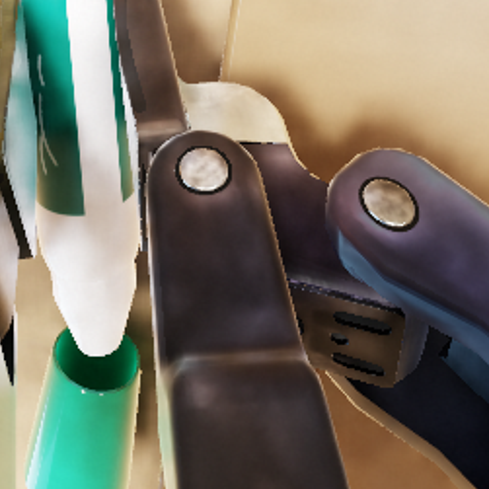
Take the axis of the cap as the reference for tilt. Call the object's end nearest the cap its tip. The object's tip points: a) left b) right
b
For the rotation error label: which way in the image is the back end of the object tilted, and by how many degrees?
Left, 14°
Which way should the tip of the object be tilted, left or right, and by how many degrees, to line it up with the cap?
Left, 14 degrees
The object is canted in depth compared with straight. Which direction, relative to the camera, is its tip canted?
Away from the camera
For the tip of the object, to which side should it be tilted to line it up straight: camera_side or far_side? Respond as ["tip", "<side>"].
["tip", "camera_side"]
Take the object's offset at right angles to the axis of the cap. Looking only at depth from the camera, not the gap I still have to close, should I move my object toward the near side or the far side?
Toward the far side.
